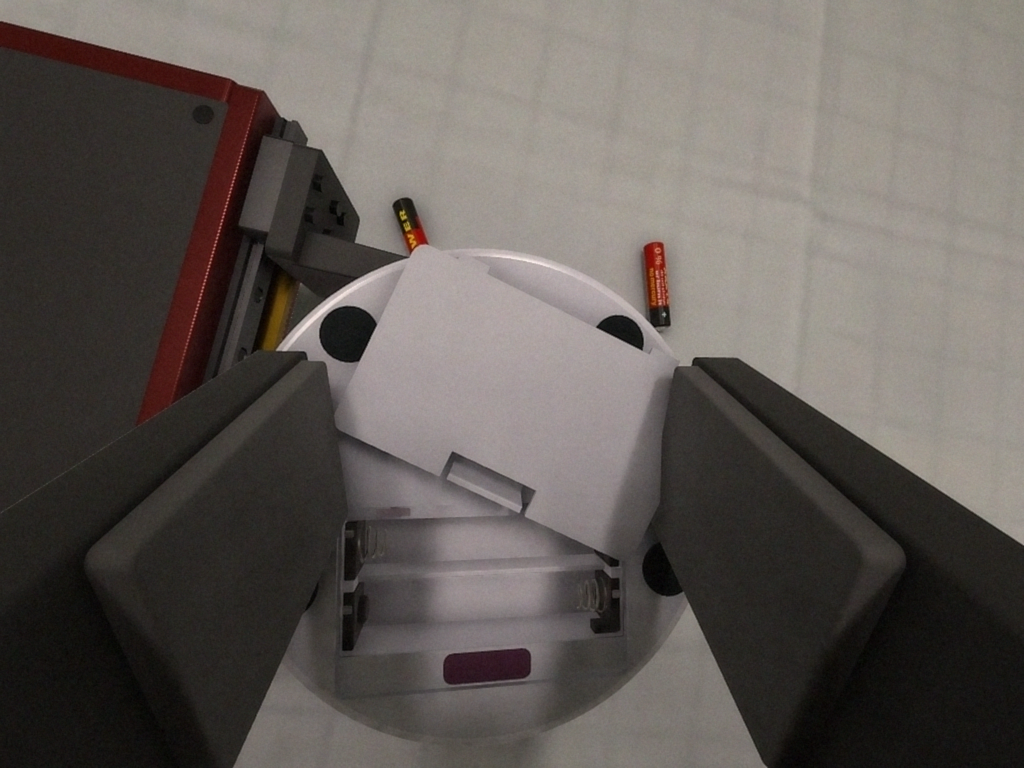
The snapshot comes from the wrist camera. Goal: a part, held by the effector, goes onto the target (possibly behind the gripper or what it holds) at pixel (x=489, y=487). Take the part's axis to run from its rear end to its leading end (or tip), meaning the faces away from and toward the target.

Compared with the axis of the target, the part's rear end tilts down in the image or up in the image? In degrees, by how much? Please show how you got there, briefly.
Leading end at (490,468)
10 mm back along its center line: (490,483)
If it were straight, that would be at (498,476)
The difference has a component of 7.2 px down in the image
At about 7.02 px/mm, that's 7.2 / 7.02 = 1.0 mm
Its rear end leans asin(1.0 / 10) = 6° that way, so its leading end points up in the image
Final answer: 6° down

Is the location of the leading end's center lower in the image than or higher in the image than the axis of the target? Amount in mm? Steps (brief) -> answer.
Leading end at (490,468), target at (489,487)
Gap along the axis ≈ 3.6 mm
Pushed straight on, it lands at (488,466)
Its miss has a component of 21.5 px up in the image
Scale that way ≈ 5.81 px/mm
Offset = 21.5 / 5.81 = 3.7 mm
Final answer: 3.7 mm higher

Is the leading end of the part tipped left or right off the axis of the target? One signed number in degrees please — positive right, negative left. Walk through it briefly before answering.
Leading end at (490,468)
10 mm back along its center line: (490,483)
If it were straight, that would be at (498,476)
The difference has a component of 7.3 px left
At about 6.89 px/mm, that's 7.3 / 6.89 = 1.1 mm
Its rear end leans asin(1.1 / 10) = 6° that way, so its leading end points right
Final answer: 6

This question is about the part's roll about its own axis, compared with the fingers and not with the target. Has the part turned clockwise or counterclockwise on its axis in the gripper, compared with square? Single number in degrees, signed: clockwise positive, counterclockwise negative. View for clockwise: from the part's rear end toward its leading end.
25

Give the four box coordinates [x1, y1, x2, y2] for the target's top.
[222, 247, 715, 751]

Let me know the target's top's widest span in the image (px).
508

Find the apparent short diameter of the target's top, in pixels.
489

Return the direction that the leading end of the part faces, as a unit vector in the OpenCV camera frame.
[-0.05, -0.03, 1.00]
